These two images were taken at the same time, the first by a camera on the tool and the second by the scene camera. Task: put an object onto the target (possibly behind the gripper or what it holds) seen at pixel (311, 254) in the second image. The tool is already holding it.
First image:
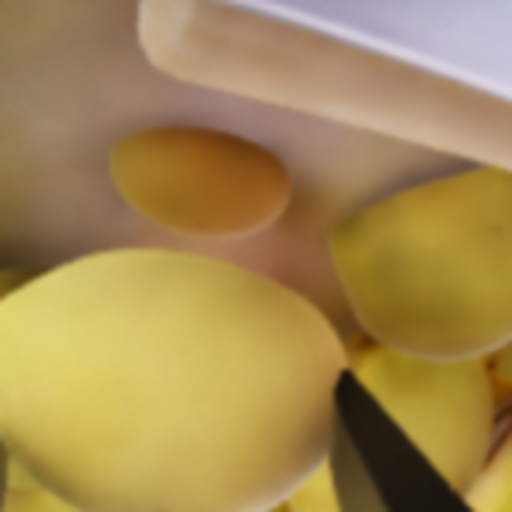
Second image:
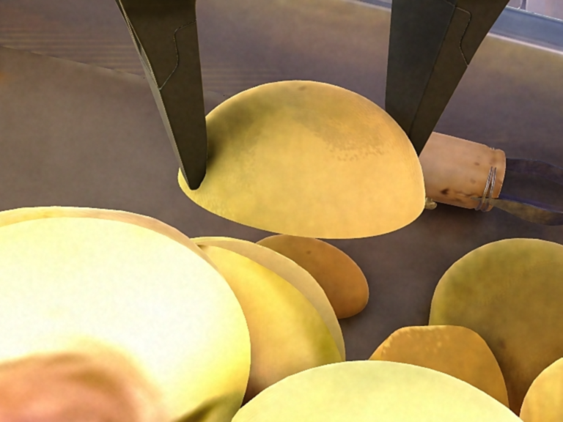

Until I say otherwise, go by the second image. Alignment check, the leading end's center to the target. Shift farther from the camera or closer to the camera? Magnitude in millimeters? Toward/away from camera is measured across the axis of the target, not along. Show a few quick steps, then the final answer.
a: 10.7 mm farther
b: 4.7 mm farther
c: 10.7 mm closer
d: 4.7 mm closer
The second image: leading end at [300, 186], target at [311, 254]
The first image: leading end at [165, 374], target at [205, 226]
Let g be the gap along the axis, d the offset away from the second image's camera, and s the offset to the right in the second image
s ≈ -8.2 mm
In the second image it looks 17.5 mm out along the axis: 0.69 g + 0.73 d + 0.01 s = 17.5
In the first image it looks 26.4 mm out along the axis: 0.87 g - 0.43 d + 0.25 s = 26.4
Solving: g = 30.4 mm, d = -4.7 mm
So: b

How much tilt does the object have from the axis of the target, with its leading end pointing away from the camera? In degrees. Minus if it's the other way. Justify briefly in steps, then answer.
Leading end at [300, 186]
20 mm back along its center line: [306, 121]
If it were straight, that would be at [314, 133]
The difference has a component of 12.6 px farther from the camera
At about 2.35 px/mm, that's 12.6 / 2.35 = 5.4 mm
Its tail end leans asin(5.4 / 20) = 16° that way, so its leading end points closer to the camera
So: -16

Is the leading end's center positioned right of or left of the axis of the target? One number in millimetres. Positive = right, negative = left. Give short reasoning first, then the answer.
Leading end at [300, 186], target at [311, 254]
Gap along the axis ≈ 30.6 mm
Pushed straight on, it lands at [283, 258]
Its miss has a component of 26.7 px left
Scale that way ≈ 3.26 px/mm
Offset = 26.7 / 3.26 = 8.2 mm
So: -8.2
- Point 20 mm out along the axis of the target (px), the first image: [212, 318]
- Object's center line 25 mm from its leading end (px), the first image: [170, 493]
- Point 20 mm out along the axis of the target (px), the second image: [324, 209]
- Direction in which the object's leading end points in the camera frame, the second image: [-0.07, 0.88, 0.47]
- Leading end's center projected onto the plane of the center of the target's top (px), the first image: [158, 229]
